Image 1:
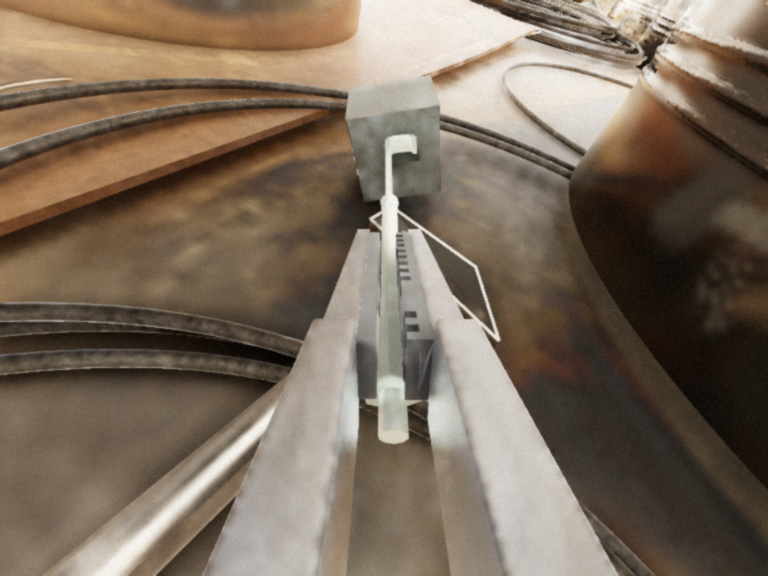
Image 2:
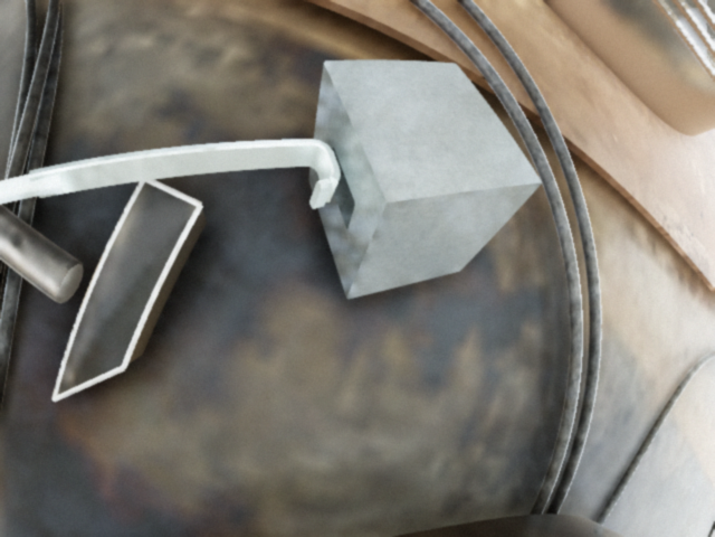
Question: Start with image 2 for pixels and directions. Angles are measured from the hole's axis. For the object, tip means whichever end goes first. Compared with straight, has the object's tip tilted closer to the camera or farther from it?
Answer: Farther from the camera.

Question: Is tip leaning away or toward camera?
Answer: away

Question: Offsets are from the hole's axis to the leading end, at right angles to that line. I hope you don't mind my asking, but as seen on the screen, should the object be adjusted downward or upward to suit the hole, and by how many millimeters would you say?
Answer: Downward, 4.1 mm

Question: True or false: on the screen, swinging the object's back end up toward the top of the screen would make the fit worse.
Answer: True

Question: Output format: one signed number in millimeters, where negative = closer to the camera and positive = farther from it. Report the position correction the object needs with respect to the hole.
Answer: 5.0

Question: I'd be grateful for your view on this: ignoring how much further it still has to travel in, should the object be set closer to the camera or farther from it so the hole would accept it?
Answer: farther

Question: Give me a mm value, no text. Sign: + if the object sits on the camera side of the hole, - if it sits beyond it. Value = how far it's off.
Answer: 5.0

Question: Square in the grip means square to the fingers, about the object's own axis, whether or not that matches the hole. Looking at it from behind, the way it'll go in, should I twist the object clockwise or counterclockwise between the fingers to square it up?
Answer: clockwise

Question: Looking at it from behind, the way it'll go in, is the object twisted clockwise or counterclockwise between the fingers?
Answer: counterclockwise

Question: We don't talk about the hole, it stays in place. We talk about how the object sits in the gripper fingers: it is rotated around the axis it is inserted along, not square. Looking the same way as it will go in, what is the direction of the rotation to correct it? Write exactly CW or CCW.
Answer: CW
